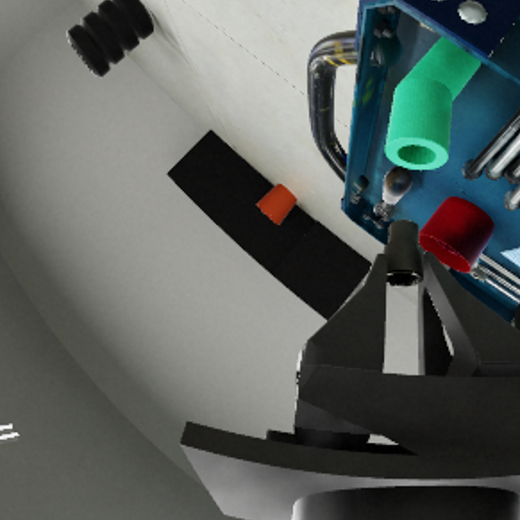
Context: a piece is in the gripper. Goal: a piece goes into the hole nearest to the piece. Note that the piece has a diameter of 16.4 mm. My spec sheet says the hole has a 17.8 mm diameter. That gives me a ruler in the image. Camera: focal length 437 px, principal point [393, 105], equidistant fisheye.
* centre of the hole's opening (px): [416, 155]
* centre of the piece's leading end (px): [404, 226]
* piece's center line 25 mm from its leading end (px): [402, 279]
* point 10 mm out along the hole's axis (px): [414, 174]

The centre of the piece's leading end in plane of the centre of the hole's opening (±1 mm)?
no
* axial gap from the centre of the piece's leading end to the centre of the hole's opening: 34.0 mm
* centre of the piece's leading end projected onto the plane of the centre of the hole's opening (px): [412, 157]

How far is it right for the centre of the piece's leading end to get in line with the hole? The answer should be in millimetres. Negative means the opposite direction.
1.5

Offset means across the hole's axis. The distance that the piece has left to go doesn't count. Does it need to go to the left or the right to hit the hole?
right

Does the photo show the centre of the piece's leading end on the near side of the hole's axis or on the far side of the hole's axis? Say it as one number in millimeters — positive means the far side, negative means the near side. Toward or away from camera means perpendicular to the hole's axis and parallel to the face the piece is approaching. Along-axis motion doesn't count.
2.6

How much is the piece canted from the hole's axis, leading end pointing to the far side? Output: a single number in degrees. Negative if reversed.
12.0

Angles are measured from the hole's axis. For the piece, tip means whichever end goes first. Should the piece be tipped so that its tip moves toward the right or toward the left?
Its tip should move toward the right.

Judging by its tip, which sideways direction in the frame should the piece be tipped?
Right

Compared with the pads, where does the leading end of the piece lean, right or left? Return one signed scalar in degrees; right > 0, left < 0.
-0.8
